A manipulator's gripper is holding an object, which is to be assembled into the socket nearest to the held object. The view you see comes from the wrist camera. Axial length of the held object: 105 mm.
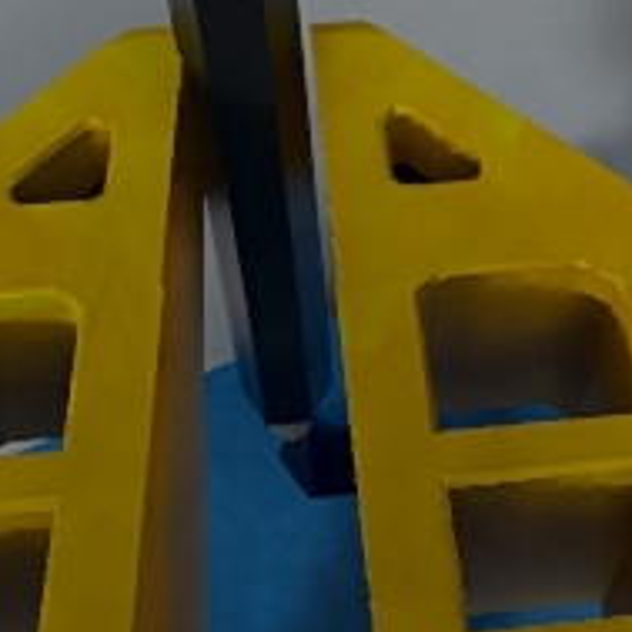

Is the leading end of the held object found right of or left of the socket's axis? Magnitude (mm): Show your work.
Leading end at (296, 443), socket at (335, 448)
Gap along the axis ≈ 1.8 mm
Pushed straight in, it lands at (297, 453)
Its miss has a component of 38.8 px left
Scale that way ≈ 11.55 px/mm
Offset = 38.8 / 11.55 = 3.4 mm
Final answer: left, 3.4 mm
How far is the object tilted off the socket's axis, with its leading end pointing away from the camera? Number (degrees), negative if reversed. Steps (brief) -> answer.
If it were straight, the object would be seen about 28° from end-on
It's seen about 20° from end-on
Its tail end leans 28 - 20 = 8° toward the camera, so its leading end points away from the camera
Final answer: +8
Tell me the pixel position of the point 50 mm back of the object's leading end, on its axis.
(257, 173)
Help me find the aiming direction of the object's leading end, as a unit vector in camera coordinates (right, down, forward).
[-0.05, 0.60, 0.80]
